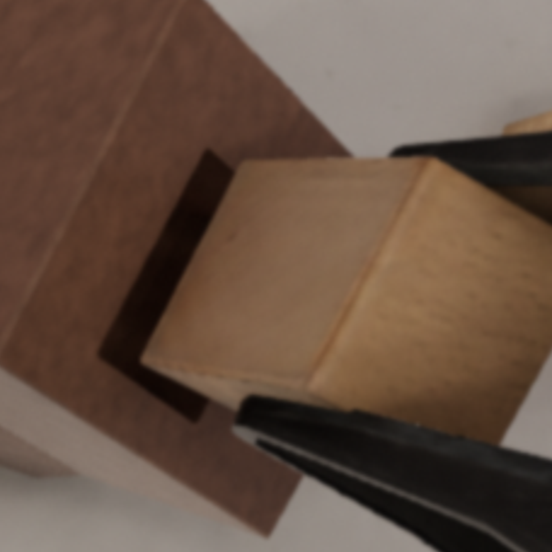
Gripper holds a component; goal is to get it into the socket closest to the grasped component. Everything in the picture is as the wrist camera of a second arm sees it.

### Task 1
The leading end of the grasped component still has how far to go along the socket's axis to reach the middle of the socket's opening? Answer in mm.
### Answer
11.0 mm
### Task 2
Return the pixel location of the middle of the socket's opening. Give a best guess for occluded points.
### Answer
(201, 292)
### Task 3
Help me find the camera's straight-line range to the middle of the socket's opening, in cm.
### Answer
26.1 cm
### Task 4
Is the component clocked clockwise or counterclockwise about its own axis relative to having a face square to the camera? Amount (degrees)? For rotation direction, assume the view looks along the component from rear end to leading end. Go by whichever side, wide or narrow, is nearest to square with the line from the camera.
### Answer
17.8° clockwise
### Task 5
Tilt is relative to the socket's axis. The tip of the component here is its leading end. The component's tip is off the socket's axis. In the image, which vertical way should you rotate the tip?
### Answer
Up
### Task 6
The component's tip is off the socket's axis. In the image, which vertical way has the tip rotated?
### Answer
Down
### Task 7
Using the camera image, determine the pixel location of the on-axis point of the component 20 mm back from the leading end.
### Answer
(388, 315)
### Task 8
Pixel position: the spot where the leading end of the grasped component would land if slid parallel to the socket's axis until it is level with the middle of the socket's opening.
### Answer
(195, 287)
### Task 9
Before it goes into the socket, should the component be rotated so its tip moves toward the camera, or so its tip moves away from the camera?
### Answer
It should be rotated so its tip moves toward the camera.
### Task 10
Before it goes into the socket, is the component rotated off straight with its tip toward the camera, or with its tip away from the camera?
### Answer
It's rotated with its tip away from the camera.
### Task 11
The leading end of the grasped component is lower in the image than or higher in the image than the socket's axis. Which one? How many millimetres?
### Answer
0.5 mm higher
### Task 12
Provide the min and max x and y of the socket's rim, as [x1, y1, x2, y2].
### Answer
[95, 146, 300, 425]
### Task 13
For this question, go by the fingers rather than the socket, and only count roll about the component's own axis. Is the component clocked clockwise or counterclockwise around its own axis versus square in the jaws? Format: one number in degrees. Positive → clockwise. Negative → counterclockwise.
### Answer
-1.4
